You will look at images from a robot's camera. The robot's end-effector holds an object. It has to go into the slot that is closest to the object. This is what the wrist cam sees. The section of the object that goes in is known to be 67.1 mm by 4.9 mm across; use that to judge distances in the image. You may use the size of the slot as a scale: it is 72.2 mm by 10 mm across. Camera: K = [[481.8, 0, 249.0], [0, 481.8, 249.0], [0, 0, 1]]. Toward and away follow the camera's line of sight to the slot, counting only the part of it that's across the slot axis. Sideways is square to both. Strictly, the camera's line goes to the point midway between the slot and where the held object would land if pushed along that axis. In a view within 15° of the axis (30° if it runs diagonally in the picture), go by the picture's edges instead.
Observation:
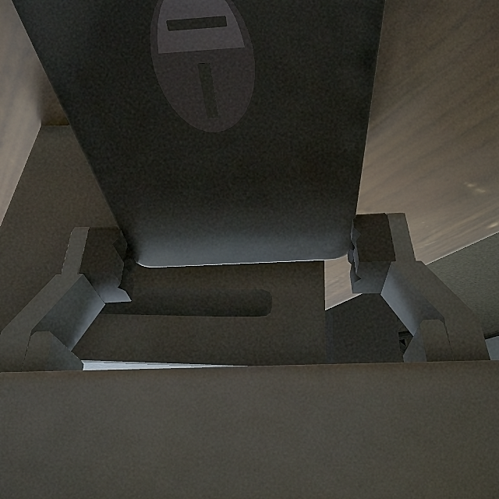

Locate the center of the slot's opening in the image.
(163, 301)
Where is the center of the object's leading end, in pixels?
(242, 260)
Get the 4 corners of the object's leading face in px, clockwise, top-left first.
(145, 259), (342, 250), (343, 261), (143, 270)
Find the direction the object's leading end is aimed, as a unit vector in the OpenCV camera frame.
[0.09, 0.60, 0.80]
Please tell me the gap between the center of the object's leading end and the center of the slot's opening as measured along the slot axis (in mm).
12.0 mm
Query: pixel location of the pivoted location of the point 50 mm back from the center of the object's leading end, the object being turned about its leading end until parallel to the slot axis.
(216, 149)
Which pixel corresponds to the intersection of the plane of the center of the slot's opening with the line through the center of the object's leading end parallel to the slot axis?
(246, 278)
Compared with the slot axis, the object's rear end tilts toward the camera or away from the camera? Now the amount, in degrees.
away, 5 degrees
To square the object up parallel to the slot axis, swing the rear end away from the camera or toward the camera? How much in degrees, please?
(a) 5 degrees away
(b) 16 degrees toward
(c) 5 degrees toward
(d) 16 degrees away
c
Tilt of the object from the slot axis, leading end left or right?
left
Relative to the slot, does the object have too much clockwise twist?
No.
